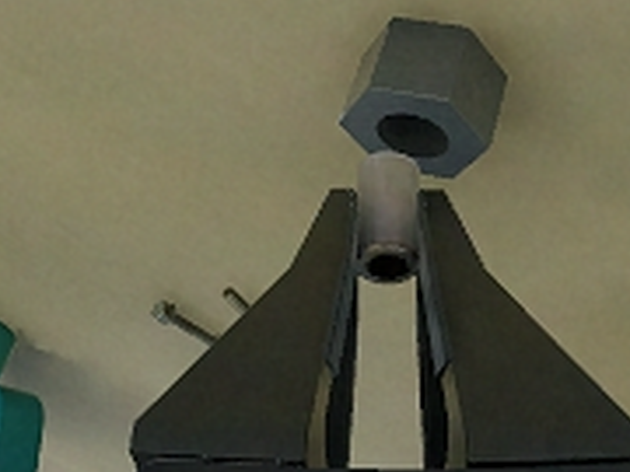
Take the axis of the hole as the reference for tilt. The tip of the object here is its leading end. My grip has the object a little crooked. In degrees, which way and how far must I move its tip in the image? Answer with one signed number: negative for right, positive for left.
-12.9°
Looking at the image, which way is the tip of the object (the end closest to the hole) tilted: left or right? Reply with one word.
left
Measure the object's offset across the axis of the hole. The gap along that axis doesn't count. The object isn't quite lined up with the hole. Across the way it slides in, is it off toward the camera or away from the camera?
toward
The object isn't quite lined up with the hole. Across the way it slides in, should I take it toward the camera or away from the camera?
away
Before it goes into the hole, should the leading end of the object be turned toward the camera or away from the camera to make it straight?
toward
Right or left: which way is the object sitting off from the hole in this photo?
left
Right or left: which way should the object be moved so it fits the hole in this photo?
right
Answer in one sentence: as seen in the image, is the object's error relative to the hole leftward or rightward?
Its error is leftward.
